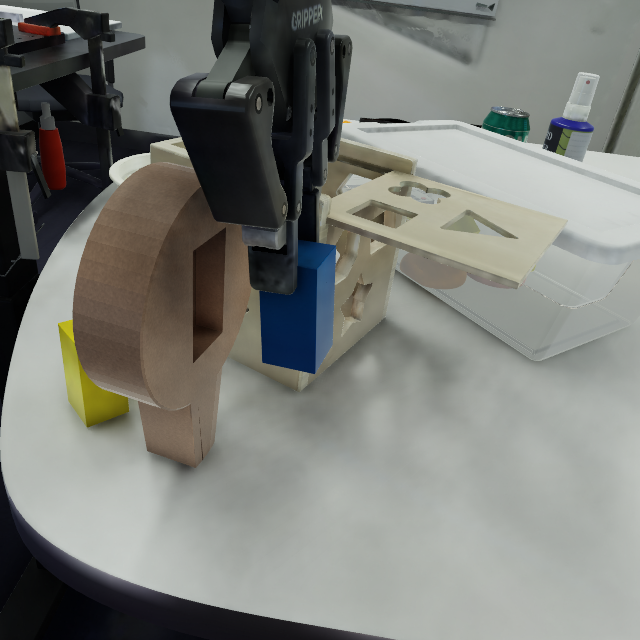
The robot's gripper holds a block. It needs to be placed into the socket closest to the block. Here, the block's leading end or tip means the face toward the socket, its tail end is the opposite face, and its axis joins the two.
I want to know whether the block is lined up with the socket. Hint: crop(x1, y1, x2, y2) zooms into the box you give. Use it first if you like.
crop(130, 120, 420, 410)
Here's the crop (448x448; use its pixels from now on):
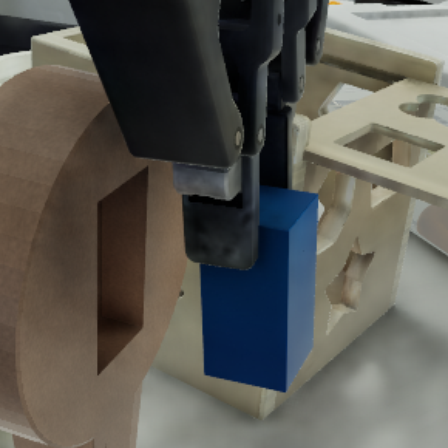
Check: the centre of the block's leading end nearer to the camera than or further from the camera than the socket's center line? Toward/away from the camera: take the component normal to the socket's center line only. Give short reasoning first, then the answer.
Leading end at (218, 278), socket at (122, 271)
Gap along the axis ≈ 28.3 mm
Pushed straight in, it lands at (140, 257)
Its miss has a component of 14.1 px further from the camera
Scale that way ≈ 1.2 px/mm
Offset = 14.1 / 1.2 = 11.8 mm
Answer: Further
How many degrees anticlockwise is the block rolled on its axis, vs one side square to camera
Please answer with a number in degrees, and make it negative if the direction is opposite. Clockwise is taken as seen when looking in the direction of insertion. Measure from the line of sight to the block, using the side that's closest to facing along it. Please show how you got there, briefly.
Across its leading end, its midline runs from (216, 196) to (220, 353)
Square to the camera, that would run from (234, 191) to (202, 366)
So it's rolled about 31° anticlockwise
Answer: 31
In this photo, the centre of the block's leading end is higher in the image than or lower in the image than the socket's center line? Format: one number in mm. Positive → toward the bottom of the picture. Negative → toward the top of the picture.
-6.0
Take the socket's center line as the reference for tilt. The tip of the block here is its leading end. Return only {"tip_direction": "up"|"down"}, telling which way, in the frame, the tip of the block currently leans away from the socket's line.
{"tip_direction": "down"}
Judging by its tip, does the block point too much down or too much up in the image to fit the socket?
down
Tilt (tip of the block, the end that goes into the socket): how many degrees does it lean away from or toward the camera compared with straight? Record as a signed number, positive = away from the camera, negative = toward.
4°
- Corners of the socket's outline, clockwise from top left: (97, 202), (148, 165), (142, 328), (97, 376)
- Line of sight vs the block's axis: 69°
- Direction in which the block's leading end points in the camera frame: [-0.95, -0.18, 0.27]
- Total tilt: 6°
